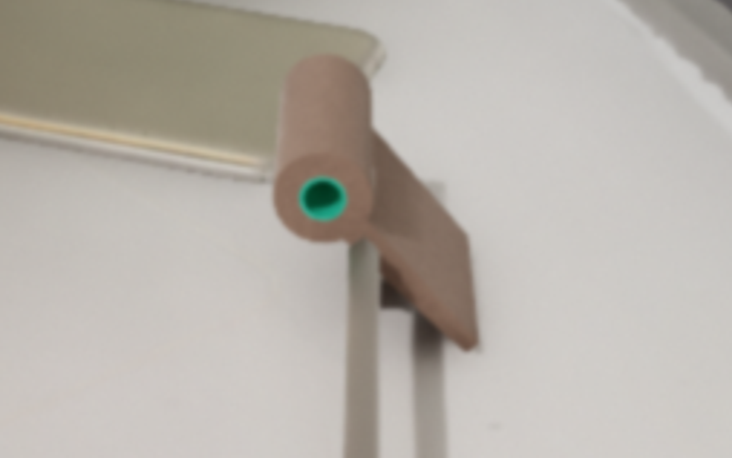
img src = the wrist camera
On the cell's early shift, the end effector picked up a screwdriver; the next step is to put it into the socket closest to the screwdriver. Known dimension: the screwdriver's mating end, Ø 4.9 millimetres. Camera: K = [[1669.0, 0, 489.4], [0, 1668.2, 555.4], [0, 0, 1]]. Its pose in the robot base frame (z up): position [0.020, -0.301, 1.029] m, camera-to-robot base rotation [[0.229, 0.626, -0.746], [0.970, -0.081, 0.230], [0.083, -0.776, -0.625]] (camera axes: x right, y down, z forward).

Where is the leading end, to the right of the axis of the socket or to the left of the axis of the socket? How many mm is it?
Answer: Right, 7 mm

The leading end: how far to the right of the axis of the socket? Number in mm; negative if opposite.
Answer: 7

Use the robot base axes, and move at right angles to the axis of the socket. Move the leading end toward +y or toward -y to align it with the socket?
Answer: -y

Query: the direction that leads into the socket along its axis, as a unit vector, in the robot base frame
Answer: [-0.99, 0.17, 0.00]

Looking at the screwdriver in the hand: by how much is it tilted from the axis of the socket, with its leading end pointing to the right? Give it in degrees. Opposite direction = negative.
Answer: 0

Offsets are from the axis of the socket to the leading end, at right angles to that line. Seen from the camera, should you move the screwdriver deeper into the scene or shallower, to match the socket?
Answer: Shallower

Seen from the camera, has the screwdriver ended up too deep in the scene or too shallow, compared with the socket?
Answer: Too deep

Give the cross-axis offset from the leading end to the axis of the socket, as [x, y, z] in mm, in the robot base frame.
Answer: [-1.1, -6.5, 5.8]

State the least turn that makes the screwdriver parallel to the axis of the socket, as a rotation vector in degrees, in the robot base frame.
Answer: [0, 0, 0]

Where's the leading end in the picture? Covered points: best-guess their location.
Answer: (363, 237)

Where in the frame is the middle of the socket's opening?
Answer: (323, 198)

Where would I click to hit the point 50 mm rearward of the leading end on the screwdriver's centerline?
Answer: (361, 413)

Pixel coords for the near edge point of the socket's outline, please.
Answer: (323, 180)

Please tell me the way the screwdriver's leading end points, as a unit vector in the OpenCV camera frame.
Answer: [-0.05, -0.63, 0.77]

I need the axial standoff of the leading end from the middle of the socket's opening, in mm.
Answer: 1 mm

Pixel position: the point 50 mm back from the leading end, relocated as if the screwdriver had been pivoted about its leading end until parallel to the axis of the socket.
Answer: (364, 413)

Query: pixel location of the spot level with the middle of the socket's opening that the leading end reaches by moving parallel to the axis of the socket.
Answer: (363, 233)

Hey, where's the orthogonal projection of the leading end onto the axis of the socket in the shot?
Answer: (322, 203)
